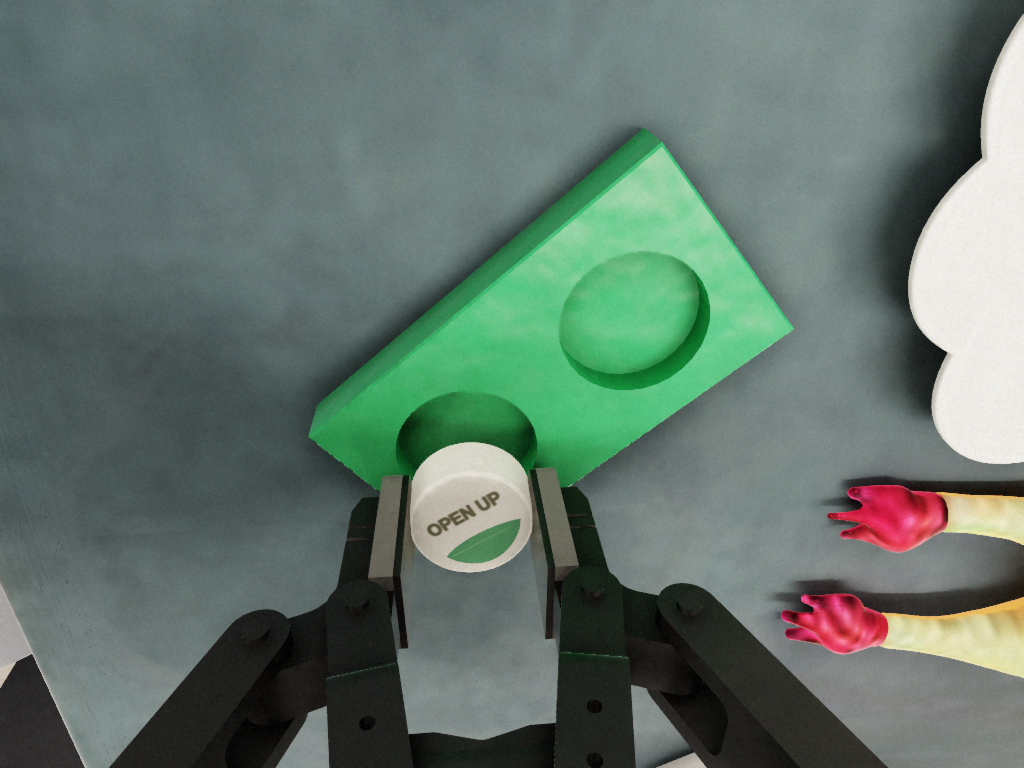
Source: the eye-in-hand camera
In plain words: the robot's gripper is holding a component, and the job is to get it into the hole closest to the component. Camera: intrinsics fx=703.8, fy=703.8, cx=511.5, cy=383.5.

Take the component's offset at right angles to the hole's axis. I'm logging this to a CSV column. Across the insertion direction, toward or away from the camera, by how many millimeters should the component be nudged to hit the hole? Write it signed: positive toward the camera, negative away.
11

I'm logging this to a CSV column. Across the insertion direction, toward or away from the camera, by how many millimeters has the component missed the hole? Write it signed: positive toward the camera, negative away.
-11

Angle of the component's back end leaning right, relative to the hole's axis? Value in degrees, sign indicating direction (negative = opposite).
0

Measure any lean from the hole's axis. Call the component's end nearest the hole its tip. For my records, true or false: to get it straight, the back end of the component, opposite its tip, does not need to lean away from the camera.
False

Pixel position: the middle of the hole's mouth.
(467, 451)

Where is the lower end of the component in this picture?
(470, 492)

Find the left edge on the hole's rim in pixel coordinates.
(395, 455)

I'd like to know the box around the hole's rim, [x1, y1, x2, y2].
[395, 390, 537, 506]

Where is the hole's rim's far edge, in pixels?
(470, 506)

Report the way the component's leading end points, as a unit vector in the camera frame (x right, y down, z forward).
[-0.08, -0.44, 0.89]

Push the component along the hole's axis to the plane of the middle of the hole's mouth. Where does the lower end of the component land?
(469, 485)

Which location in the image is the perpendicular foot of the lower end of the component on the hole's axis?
(467, 458)
